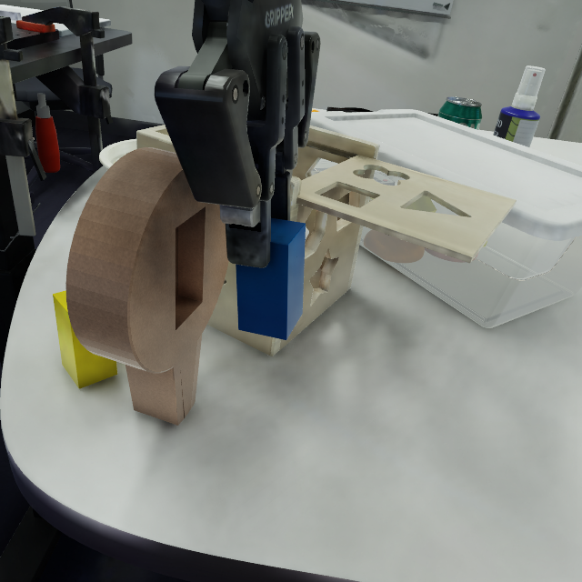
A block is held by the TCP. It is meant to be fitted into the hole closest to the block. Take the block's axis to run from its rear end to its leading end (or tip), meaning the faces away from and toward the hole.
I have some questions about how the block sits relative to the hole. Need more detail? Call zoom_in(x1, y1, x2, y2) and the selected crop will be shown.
zoom_in(110, 130, 370, 390)
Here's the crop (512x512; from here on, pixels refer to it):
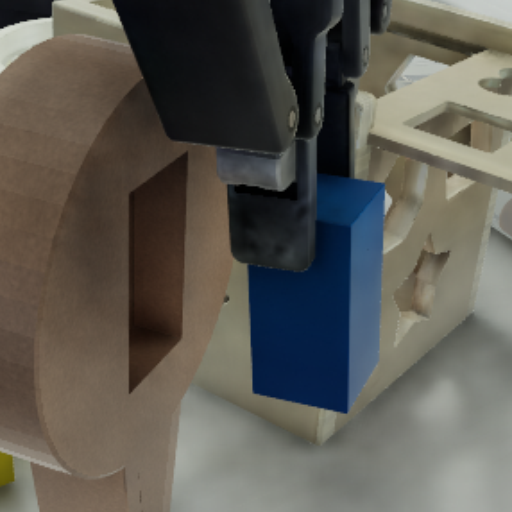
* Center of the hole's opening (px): (158, 273)
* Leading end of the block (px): (269, 282)
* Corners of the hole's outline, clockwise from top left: (129, 193), (188, 150), (181, 338), (128, 395)
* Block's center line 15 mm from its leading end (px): (318, 291)
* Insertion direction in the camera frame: [-0.94, -0.26, 0.21]
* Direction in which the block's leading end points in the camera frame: [-0.95, -0.18, 0.27]
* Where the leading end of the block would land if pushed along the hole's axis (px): (179, 257)

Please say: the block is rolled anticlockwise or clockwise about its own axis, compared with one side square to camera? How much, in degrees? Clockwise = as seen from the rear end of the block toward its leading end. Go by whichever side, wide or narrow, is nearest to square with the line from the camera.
Anticlockwise, 31°

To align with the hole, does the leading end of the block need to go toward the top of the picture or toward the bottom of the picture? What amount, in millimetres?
Down, 6.0 mm

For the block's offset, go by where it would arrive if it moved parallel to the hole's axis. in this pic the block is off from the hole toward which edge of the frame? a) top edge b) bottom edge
a

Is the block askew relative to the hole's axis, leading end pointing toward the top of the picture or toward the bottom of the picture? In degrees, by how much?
Down, 4°

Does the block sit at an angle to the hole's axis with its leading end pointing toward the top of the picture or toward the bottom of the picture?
Down

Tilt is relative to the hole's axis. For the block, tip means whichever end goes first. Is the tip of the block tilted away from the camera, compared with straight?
Yes

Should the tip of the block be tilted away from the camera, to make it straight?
No

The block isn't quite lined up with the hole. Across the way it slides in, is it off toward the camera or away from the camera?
away

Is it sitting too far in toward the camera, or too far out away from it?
Too far out away from it
